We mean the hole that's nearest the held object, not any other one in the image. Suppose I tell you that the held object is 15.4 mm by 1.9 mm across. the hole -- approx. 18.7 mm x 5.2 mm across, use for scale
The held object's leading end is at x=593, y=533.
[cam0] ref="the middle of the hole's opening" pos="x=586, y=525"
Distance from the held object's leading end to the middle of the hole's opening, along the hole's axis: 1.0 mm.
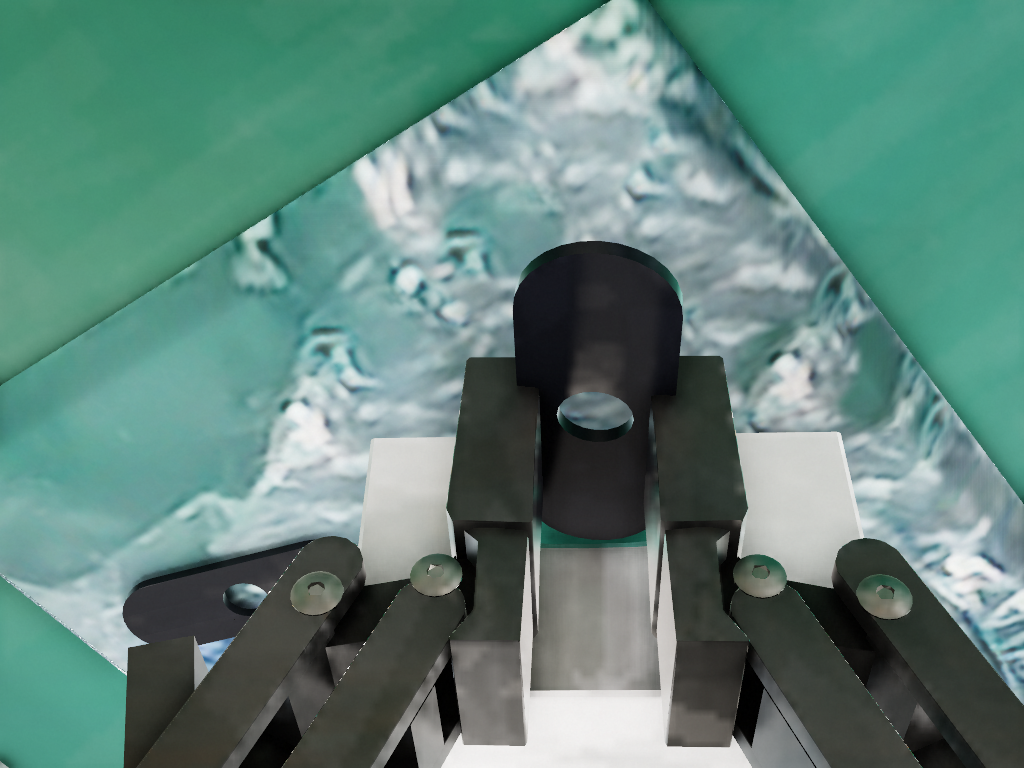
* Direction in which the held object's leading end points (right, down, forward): [0.04, 0.67, 0.74]
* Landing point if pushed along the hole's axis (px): x=593, y=538

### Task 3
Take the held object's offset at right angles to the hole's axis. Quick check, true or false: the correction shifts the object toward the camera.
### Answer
False

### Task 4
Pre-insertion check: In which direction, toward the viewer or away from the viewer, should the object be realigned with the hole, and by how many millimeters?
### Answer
Away from the viewer, 2 mm

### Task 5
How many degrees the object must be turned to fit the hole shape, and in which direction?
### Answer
6° counterclockwise

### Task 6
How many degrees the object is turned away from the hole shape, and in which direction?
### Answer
6° clockwise

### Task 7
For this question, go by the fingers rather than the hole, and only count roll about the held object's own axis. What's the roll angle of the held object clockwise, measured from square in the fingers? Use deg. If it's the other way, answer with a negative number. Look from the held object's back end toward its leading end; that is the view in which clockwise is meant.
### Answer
5
